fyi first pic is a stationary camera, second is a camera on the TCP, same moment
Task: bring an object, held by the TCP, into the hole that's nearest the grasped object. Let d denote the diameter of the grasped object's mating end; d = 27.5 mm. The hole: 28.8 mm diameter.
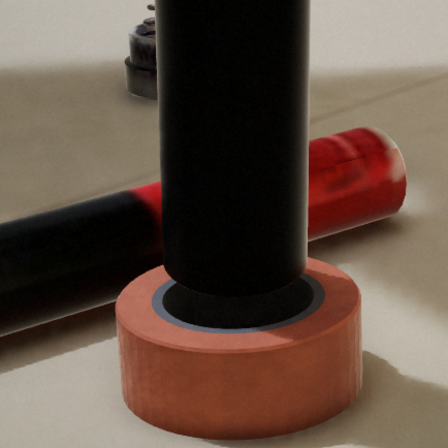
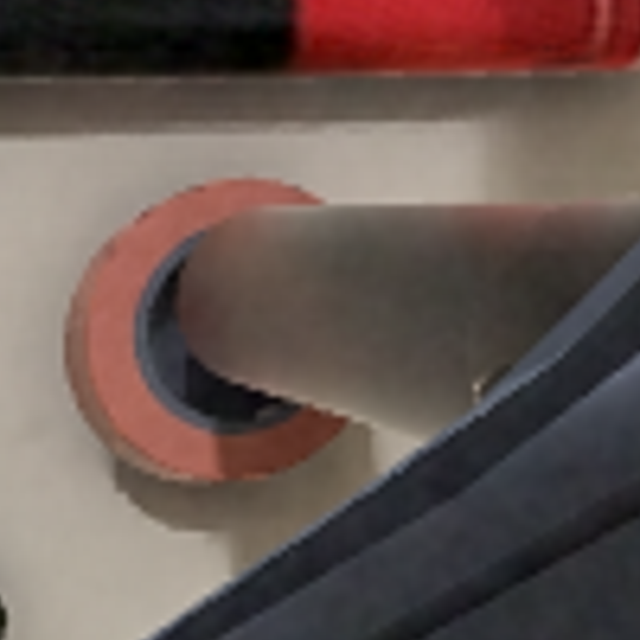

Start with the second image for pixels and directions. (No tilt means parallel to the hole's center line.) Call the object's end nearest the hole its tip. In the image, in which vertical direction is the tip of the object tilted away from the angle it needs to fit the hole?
Up

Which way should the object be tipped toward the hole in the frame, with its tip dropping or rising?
dropping

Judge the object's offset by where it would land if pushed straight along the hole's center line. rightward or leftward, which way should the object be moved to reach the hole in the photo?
leftward

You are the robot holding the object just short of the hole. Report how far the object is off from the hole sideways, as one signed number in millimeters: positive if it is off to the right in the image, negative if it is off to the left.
+2 mm

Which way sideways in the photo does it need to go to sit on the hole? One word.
left

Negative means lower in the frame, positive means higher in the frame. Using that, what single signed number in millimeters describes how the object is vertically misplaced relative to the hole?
+5 mm

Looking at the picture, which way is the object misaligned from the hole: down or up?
Up
